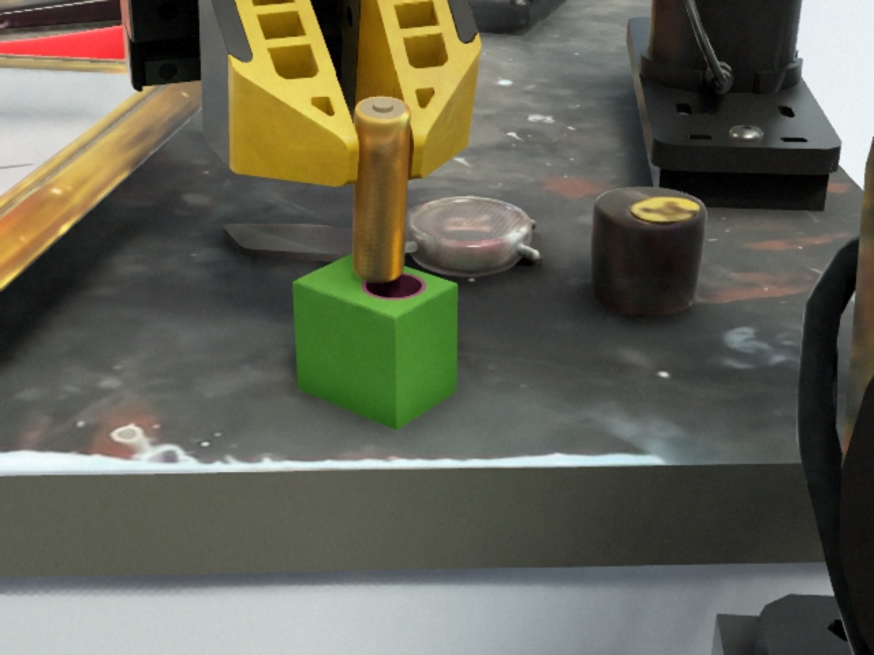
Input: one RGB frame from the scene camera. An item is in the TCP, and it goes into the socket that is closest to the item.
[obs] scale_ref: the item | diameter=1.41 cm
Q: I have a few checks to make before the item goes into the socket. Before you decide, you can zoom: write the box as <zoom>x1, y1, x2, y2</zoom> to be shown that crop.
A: <zoom>250, 40, 520, 310</zoom>
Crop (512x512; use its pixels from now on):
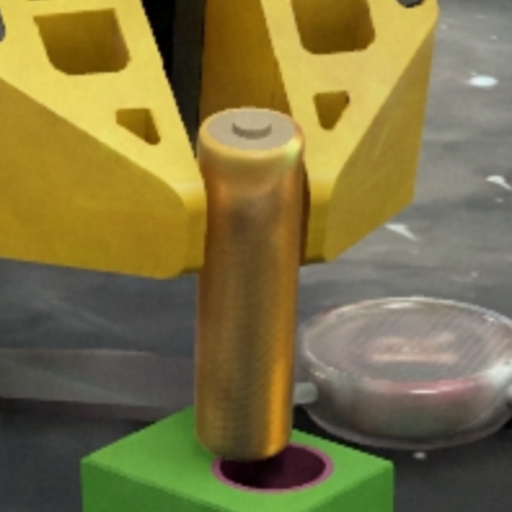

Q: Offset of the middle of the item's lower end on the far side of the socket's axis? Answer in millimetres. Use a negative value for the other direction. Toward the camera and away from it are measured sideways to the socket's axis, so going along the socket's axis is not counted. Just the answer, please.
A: 6

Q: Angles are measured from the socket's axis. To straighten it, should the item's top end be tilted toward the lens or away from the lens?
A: Away from the lens, 10 degrees.

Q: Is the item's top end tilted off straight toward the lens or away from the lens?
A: Toward the lens, 10 degrees.

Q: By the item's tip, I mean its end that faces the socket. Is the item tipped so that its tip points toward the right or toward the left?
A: Its tip points toward the left.
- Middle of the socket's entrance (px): (272, 466)
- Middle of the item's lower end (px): (243, 435)
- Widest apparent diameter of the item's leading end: 97 px
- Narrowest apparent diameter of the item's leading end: 54 px
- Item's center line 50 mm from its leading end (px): (252, 123)
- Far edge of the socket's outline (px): (271, 444)
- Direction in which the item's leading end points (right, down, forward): [-0.05, 0.80, 0.60]
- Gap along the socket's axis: 2 mm
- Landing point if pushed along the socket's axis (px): (243, 448)
